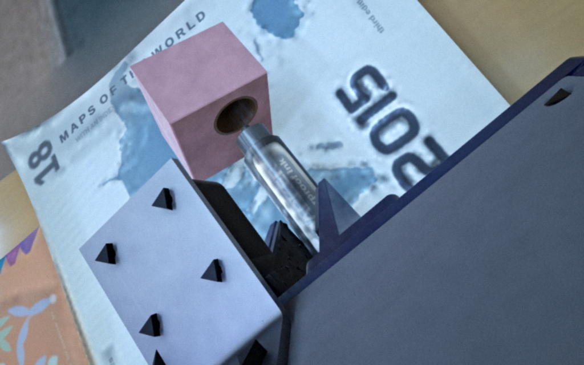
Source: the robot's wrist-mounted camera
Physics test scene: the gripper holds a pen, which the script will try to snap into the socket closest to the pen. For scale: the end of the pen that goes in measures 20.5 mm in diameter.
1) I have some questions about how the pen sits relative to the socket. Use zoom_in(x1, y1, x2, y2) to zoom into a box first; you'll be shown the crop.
zoom_in(160, 50, 340, 230)
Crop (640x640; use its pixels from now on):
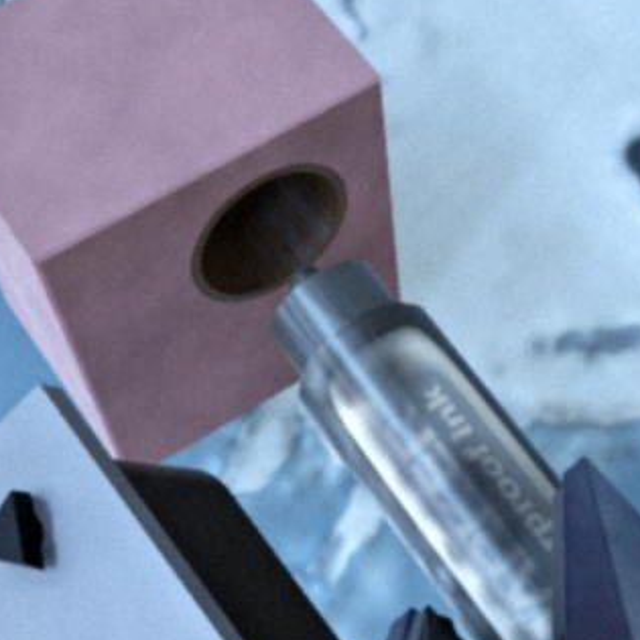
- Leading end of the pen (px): (297, 270)
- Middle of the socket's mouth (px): (270, 235)
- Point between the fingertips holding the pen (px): (560, 623)
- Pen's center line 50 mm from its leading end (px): (517, 558)
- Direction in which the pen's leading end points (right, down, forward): [-0.58, -0.75, 0.31]
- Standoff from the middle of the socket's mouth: 7 mm
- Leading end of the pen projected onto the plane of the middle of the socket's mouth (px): (270, 236)
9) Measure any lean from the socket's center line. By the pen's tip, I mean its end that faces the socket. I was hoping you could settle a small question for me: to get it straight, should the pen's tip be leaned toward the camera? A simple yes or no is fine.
No
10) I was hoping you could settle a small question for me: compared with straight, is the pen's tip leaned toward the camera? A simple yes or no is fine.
Yes
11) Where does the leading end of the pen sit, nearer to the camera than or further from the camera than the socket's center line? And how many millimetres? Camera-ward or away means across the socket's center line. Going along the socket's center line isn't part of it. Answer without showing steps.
0 mm
